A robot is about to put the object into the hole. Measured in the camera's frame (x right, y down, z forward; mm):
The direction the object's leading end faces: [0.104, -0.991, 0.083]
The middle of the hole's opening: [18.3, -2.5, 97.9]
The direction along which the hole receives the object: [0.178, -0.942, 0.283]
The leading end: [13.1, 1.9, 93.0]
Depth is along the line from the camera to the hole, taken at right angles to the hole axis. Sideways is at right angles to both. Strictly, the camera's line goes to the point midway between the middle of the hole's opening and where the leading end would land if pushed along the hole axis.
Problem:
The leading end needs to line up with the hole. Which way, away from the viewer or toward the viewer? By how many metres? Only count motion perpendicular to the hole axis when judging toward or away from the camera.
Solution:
away, 0.0039 m
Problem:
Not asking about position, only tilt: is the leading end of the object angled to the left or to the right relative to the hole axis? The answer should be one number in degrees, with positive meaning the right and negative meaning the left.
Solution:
-2.7
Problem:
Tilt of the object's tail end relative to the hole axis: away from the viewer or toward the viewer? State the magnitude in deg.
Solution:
away, 12.3 degrees
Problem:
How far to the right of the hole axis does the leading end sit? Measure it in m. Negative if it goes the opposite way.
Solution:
-0.0037
